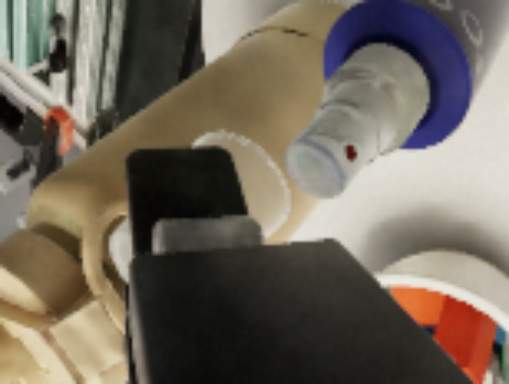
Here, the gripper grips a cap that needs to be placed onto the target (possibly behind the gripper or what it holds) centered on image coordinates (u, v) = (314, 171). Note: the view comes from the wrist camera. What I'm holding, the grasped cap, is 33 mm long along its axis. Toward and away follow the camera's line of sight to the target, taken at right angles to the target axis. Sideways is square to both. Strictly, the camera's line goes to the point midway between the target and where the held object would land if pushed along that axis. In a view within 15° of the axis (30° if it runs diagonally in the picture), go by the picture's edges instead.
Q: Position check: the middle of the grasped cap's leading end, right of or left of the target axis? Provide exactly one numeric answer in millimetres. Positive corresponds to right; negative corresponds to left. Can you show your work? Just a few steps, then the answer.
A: Leading end at (239, 183), target at (314, 171)
Gap along the axis ≈ 16.9 mm
Pushed straight on, it lands at (277, 146)
Its miss has a component of 44.5 px left
Scale that way ≈ 4.05 px/mm
Offset = 44.5 / 4.05 = 11.0 mm
Answer: -11.0
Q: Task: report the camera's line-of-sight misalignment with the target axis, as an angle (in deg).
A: 45
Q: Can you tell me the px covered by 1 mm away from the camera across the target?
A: 2.9
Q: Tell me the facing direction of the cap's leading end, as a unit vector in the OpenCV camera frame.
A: [0.60, -0.47, 0.65]
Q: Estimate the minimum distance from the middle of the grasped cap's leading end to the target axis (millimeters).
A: 11.3
